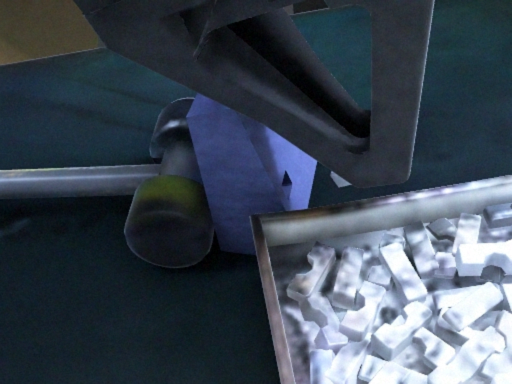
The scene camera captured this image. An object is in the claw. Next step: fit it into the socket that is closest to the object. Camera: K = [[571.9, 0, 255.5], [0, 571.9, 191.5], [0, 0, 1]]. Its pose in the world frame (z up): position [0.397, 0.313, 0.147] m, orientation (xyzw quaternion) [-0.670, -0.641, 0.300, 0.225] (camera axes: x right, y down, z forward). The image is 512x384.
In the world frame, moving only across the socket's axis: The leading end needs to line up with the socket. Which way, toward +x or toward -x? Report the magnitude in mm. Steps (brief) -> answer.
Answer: Move toward the bottom of the picture ≈ 1.6 mm, along [0.71, 0.05, -0.70]
Move further from the camera ≈ 5.7 mm, along [-0.67, 0.33, -0.66]
x: 1.6 × 0.71 + 5.7 × -0.67 = -2.7 mm
Answer: -x, 2.7 mm
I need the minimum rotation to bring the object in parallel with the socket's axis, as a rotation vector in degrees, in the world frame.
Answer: [-12, 2, 4]
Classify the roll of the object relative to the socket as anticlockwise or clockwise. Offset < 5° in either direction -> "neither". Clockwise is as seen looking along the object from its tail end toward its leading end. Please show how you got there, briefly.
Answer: Across its leading end, its midline runs from [331, 166] to [341, 180]
Matched to the socket, that would run from [331, 166] to [341, 180]
So it's rolled about 0°
Answer: neither
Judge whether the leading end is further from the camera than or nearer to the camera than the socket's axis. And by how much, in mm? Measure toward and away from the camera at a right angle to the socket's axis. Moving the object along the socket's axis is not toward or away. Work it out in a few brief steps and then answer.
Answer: Leading end at [336, 173], socket at [287, 185]
Gap along the axis ≈ 17.1 mm
Pushed straight in, it lands at [279, 180]
Its miss has a component of 7.2 px nearer to the camera
Scale that way ≈ 1.26 px/mm
Offset = 7.2 / 1.26 = 5.7 mm
Answer: Nearer, 5.7 mm
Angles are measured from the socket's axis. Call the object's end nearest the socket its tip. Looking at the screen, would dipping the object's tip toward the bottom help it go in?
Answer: No
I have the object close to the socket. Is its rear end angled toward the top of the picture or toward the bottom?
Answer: Top
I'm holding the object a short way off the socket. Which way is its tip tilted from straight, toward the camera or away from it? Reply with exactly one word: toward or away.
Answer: away
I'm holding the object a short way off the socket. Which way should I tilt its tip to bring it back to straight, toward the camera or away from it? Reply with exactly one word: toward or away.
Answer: toward
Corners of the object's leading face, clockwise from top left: [333, 158], [343, 171], [339, 188], [329, 174]
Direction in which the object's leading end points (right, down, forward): [-0.79, 0.21, 0.58]
